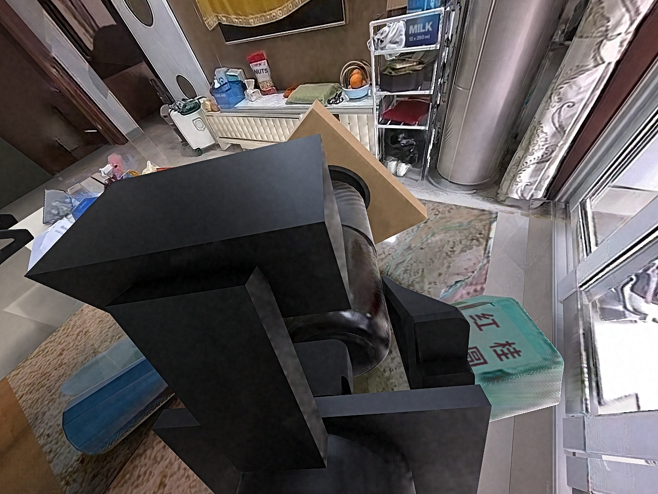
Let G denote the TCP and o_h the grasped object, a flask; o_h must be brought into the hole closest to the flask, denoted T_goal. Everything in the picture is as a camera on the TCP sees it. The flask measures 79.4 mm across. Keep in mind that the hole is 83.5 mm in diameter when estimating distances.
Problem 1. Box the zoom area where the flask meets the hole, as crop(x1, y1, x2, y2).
crop(170, 100, 510, 440)
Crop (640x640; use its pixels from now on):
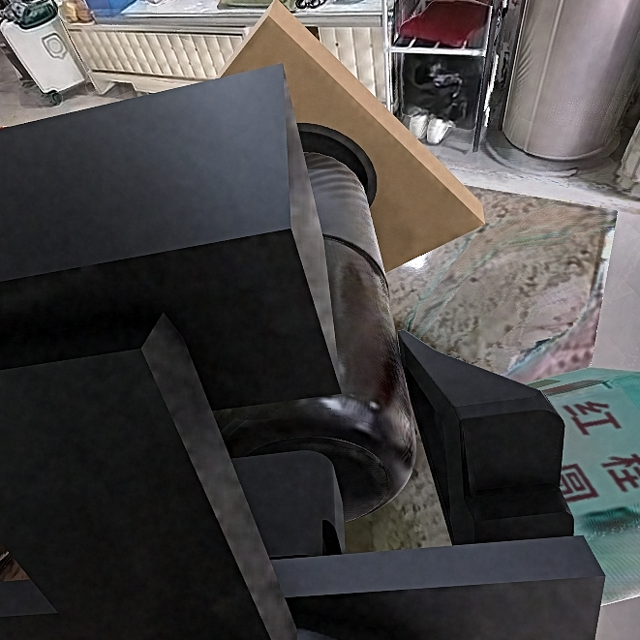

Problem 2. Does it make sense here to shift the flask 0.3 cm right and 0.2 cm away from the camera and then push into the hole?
No. That move goes the wrong way. Tilt the flask's rear end 5° left and 19° away from the camera, pivoting on its leading end. Shift the flask 0.3 cm left and 0.2 cm away from the camera. Then push it straight in.
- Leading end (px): [305, 212]
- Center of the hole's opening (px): [305, 184]
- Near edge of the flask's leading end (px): [315, 152]
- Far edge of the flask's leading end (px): [296, 264]
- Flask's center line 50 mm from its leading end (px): [305, 254]
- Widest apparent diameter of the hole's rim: 124 px
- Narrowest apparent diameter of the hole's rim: 94 px
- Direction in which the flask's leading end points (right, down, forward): [0.01, -0.58, 0.82]
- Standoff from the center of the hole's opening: 2.8 cm
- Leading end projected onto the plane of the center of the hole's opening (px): [310, 183]
